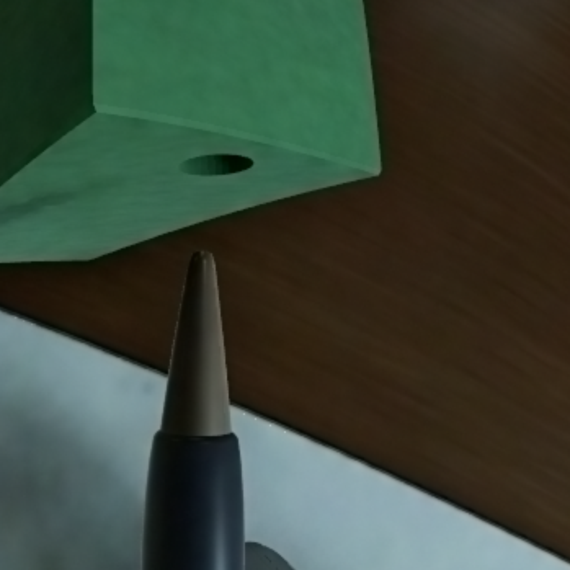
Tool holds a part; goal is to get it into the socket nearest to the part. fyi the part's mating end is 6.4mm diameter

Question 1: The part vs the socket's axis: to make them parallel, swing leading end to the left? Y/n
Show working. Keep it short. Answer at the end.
Leading end at (202, 250)
20 mm back along its center line: (191, 467)
If it were straight, that would be at (216, 467)
The difference has a component of 24.8 px to the left
At about 10.75 px/mm, that's 24.8 / 10.75 = 2.3 mm
Its back end leans asin(2.3 / 20) = 7° that way, so its leading end points to the right
Final answer: Yes
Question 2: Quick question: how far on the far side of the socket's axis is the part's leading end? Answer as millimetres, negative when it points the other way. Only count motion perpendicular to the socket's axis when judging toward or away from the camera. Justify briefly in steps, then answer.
Leading end at (202, 250), socket at (215, 165)
Gap along the axis ≈ 8.8 mm
Pushed straight in, it lands at (197, 158)
Its miss has a component of 8.0 px nearer to the camera
Scale that way ≈ 3.03 px/mm
Offset = 8.0 / 3.03 = 2.6 mm
Final answer: -2.6
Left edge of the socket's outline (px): (177, 168)
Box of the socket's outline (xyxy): [177, 154, 253, 175]
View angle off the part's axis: 82°
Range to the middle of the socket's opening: 6.1 cm
